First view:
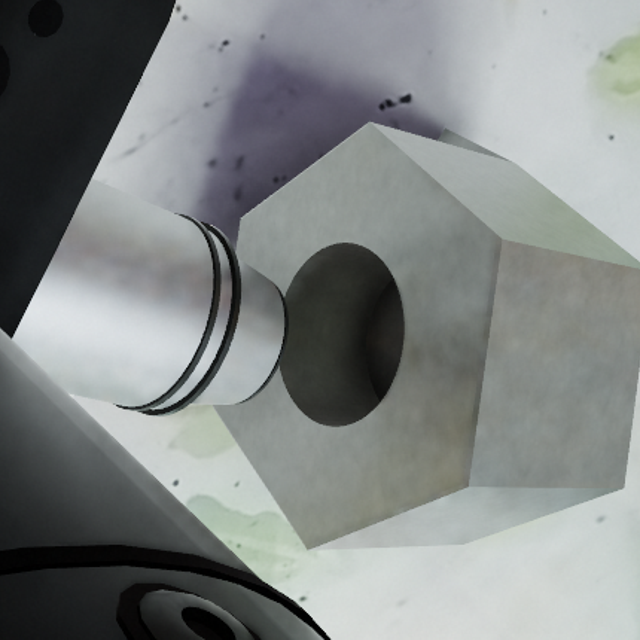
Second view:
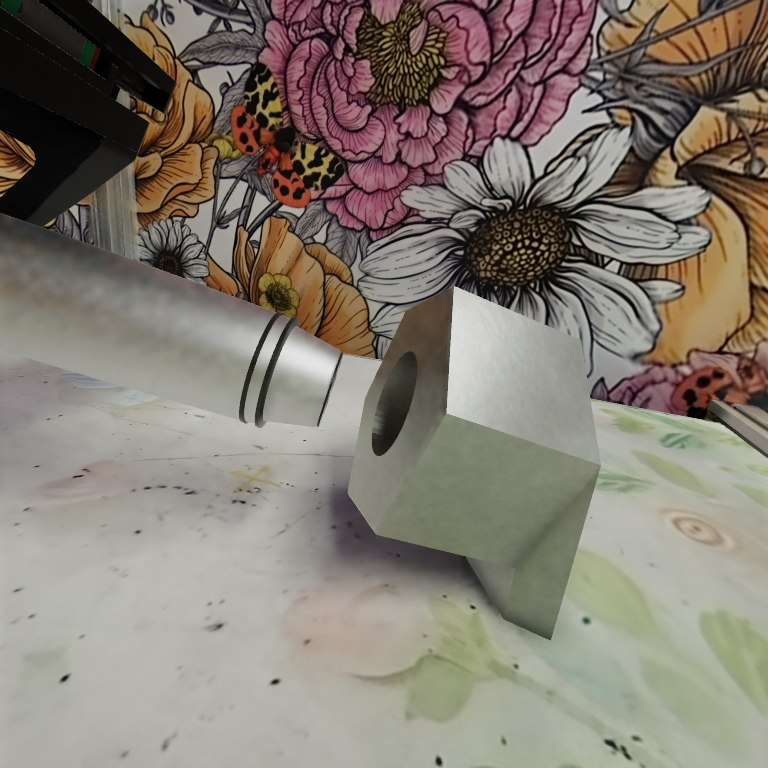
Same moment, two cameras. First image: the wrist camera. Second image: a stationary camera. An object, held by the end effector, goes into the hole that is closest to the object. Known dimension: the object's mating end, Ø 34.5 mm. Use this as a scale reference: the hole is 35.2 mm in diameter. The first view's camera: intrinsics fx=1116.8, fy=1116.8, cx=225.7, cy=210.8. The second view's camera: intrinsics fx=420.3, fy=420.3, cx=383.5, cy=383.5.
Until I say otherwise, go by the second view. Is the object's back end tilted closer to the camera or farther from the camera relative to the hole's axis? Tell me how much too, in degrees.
farther, 9°
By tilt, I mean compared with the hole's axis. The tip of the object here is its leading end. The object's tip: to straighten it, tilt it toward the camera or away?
Away, by 9°.
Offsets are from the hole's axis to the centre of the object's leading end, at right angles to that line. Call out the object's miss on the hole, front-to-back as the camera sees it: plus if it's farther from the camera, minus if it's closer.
-3.3 mm
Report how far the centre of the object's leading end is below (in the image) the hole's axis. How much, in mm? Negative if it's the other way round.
2.1
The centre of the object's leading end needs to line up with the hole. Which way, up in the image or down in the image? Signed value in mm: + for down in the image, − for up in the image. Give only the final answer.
-2.1
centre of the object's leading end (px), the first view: (243, 339)
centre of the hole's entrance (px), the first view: (336, 333)
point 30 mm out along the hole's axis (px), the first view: (212, 318)
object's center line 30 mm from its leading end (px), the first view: (110, 296)
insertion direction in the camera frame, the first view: [0.79, 0.15, 0.60]
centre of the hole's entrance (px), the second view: (392, 402)
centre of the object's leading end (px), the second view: (331, 390)
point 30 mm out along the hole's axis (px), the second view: (303, 373)
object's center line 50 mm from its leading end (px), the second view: (167, 336)
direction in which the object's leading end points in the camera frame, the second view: [0.94, 0.32, 0.10]
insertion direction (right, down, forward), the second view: [0.92, 0.31, 0.25]
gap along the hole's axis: 20.6 mm
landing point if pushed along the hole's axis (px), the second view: (393, 410)
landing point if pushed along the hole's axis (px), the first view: (326, 348)
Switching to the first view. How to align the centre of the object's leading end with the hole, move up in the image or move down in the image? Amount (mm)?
up, 3.1 mm
